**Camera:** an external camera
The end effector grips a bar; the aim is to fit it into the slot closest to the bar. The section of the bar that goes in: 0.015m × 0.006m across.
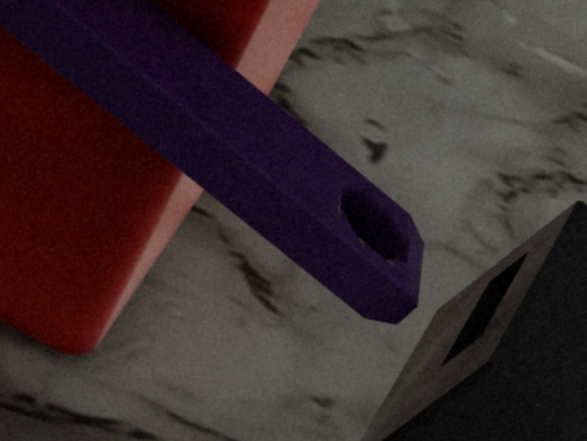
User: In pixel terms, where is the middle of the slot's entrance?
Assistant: [485, 308]
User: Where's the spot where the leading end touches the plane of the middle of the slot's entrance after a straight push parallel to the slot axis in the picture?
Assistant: [463, 333]
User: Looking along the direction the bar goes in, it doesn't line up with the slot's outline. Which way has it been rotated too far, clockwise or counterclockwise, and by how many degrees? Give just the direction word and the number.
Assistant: counterclockwise 15
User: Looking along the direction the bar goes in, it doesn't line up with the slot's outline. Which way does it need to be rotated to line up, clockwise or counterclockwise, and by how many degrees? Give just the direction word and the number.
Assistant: clockwise 15
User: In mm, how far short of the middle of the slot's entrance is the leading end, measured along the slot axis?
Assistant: 7.8 mm
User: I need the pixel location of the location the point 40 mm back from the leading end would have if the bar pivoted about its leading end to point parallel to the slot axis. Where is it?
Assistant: [137, 31]
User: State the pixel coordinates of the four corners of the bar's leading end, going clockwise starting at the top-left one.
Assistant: [400, 264], [429, 239], [422, 306], [392, 332]
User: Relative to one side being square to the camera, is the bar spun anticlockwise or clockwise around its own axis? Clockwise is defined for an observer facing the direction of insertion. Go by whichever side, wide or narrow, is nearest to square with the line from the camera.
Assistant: clockwise
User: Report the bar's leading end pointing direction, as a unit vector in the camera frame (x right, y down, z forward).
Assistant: [0.72, 0.59, 0.36]
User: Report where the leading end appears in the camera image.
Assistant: [411, 285]
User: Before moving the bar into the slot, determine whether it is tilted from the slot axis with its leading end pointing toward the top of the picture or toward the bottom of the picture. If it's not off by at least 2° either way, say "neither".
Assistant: up
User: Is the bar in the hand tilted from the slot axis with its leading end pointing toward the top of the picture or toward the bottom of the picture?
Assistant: up
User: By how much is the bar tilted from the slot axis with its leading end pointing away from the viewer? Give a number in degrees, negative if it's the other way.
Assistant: 9
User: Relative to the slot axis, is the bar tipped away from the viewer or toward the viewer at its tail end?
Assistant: toward
